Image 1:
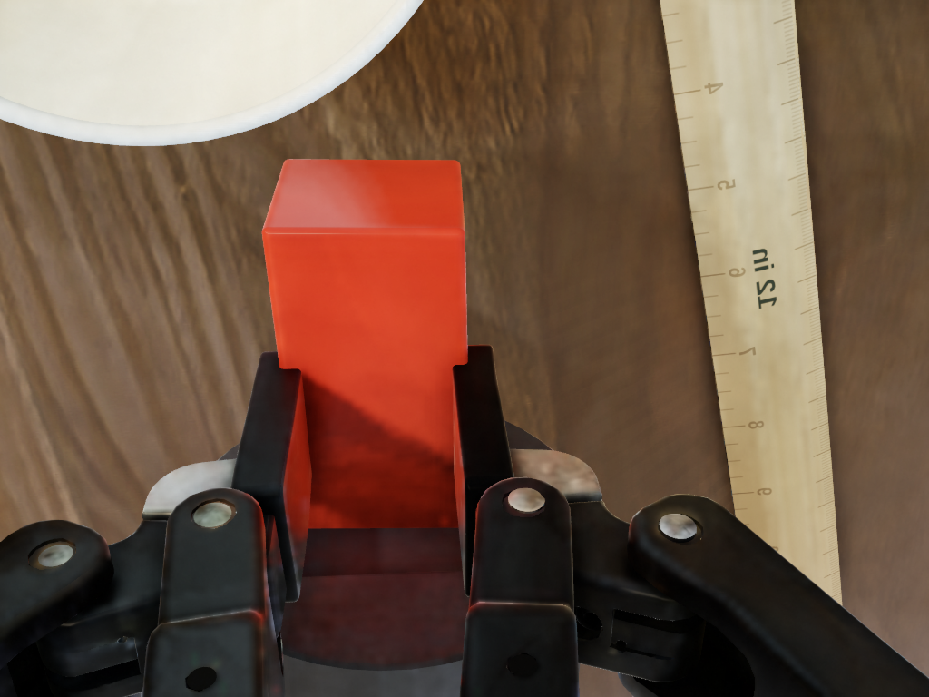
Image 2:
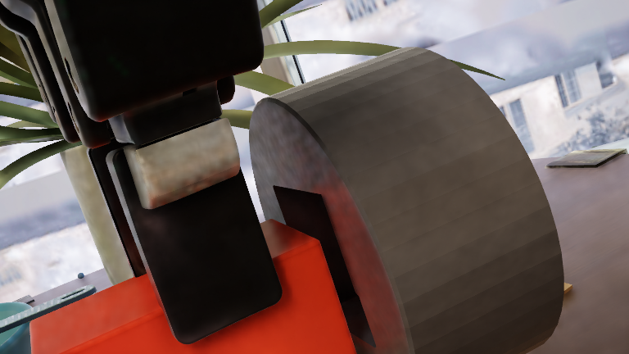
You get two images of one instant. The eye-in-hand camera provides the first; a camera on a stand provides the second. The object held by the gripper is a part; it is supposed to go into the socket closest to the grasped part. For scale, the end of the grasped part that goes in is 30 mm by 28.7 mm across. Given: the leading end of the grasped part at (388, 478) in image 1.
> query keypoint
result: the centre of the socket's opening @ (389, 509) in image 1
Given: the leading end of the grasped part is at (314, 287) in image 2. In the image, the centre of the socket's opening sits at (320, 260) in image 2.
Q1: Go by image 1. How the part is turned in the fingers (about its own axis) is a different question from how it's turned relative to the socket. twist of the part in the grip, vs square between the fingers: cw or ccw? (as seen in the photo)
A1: cw
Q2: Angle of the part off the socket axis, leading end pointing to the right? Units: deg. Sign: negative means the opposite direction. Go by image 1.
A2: 1
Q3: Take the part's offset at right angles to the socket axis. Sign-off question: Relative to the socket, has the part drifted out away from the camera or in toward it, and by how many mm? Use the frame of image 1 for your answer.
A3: Out away from the camera, 5 mm
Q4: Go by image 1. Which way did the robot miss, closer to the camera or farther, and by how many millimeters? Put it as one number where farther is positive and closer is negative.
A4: +5 mm
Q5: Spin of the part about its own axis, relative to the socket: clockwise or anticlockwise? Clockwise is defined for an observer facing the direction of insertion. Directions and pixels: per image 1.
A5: clockwise
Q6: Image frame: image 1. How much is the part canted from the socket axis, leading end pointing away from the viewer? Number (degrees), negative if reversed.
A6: 0
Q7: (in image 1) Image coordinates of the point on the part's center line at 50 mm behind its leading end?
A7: (382, 230)
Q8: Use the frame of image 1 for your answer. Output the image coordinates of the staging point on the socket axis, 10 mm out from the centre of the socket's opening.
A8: (389, 465)
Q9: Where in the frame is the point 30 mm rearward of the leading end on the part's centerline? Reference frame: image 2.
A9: (186, 346)
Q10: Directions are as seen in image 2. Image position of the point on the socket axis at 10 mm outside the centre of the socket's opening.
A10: (279, 278)
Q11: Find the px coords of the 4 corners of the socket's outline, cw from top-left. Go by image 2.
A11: (271, 184), (323, 194), (377, 349), (317, 312)
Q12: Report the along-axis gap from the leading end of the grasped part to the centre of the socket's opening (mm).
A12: 3 mm
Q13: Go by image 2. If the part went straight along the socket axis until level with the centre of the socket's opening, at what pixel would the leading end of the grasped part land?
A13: (327, 281)
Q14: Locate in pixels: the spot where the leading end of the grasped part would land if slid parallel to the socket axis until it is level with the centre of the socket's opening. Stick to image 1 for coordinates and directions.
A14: (388, 492)
